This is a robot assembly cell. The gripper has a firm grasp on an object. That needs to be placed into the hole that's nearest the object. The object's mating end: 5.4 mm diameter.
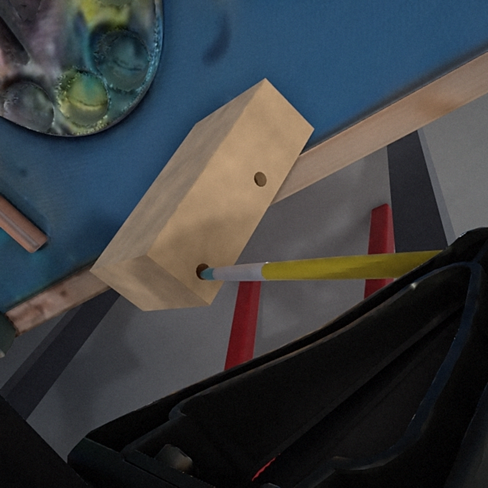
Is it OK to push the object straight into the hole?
Not yet. Tilt the object's tail end 3° toward the top of the picture and 3° further from the camera, pivoting on its leading end. Shift the object 0.9 mm toward the top of the picture and 2.3 mm further from the camera. Then push it straight in.
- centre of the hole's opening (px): [203, 271]
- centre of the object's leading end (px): [202, 274]
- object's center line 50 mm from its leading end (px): [280, 270]
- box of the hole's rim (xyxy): [195, 263, 210, 280]
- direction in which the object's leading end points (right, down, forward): [-0.50, 0.07, 0.86]
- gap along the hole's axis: 3.1 mm
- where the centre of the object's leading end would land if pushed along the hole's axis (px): [198, 275]
